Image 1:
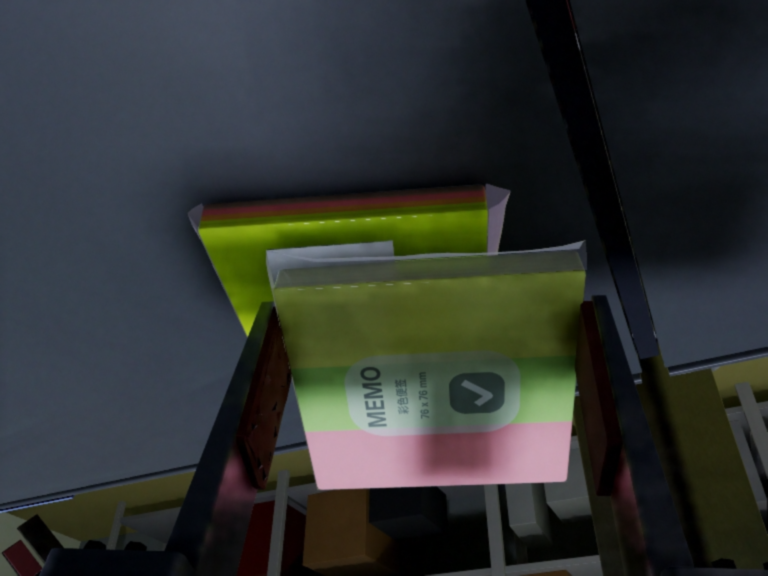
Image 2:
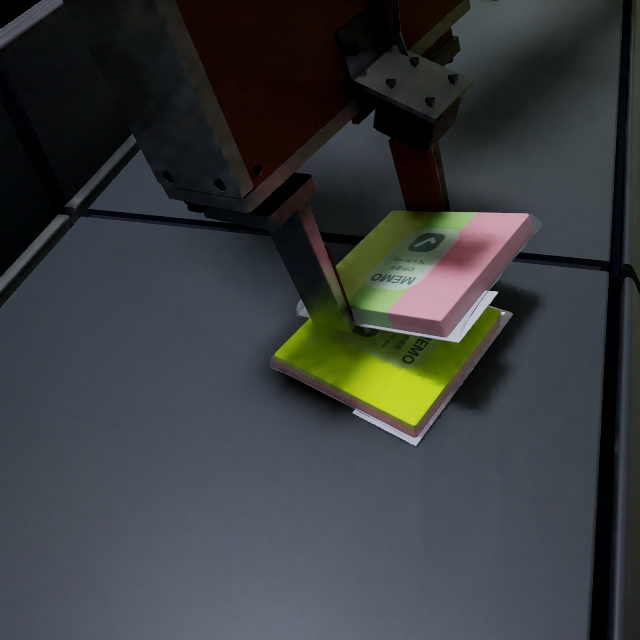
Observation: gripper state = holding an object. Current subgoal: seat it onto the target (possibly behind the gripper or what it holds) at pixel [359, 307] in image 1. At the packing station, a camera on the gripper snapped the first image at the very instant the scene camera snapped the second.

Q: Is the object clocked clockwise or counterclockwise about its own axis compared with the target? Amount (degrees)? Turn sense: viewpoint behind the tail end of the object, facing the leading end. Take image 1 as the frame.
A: 0°
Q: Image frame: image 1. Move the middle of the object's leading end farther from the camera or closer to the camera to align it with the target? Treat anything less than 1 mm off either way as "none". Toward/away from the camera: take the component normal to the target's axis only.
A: Closer
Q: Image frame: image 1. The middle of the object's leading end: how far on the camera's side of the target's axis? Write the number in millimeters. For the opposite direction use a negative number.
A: -2.6
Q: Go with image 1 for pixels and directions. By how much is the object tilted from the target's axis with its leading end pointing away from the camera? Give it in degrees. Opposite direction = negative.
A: 18
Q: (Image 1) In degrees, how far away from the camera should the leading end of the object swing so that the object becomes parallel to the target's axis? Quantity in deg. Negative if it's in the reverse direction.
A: -18
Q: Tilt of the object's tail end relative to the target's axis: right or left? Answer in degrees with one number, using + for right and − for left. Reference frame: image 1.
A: -1
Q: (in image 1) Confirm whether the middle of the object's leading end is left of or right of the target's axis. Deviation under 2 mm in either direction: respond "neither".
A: Right
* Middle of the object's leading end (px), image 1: [430, 371]
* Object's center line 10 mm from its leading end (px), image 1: [431, 395]
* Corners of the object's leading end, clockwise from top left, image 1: [267, 247], [581, 227], [561, 469], [318, 478]
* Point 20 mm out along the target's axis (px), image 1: [357, 363]
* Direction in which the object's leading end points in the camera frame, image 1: [0.03, -0.57, 0.82]
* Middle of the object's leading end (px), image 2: [418, 276]
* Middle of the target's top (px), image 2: [388, 332]
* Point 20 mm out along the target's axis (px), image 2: [385, 301]
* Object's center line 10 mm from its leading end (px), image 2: [412, 258]
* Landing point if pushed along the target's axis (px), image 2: [419, 309]
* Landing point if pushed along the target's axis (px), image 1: [428, 312]
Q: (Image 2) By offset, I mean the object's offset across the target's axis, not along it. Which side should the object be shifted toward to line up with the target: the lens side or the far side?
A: the lens side
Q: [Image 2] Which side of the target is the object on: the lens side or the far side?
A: the far side
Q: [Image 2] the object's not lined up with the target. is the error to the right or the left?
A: to the right
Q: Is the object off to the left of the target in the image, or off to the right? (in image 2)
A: It's off to the right.
